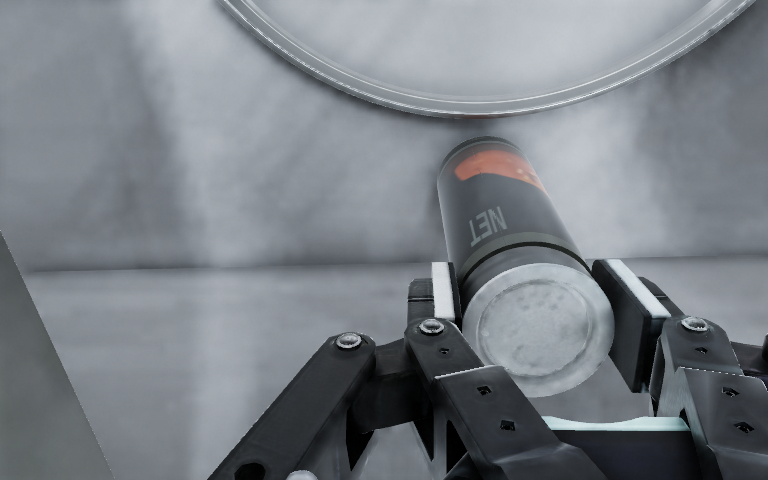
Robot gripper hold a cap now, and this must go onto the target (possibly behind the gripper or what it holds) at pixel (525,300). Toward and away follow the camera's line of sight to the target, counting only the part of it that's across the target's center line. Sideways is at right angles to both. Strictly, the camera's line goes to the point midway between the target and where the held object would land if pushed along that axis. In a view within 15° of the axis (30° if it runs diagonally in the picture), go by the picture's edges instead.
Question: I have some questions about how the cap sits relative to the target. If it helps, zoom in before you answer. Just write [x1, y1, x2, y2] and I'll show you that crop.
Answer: [380, 130, 650, 400]
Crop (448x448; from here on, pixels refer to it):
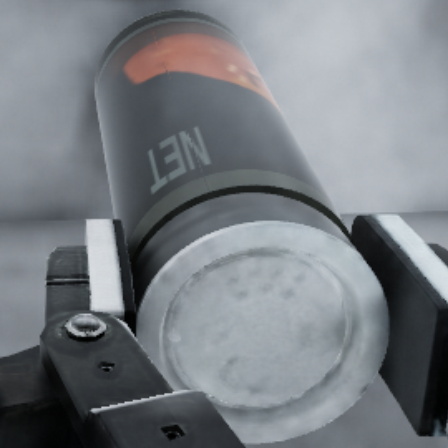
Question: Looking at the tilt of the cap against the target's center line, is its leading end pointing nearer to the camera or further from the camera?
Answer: further
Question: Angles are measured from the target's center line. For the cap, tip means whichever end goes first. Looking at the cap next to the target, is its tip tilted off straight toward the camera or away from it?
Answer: Its tip is tilted off away from the camera.
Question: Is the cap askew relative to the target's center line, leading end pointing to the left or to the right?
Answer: left
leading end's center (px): (243, 301)
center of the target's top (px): (241, 283)
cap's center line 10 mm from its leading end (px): (256, 330)
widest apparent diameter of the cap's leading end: 238 px
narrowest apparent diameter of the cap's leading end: 204 px
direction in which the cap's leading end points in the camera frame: [0.04, -0.36, 0.93]
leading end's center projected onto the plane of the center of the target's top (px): (238, 285)
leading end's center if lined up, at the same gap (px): (246, 299)
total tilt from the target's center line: 9°
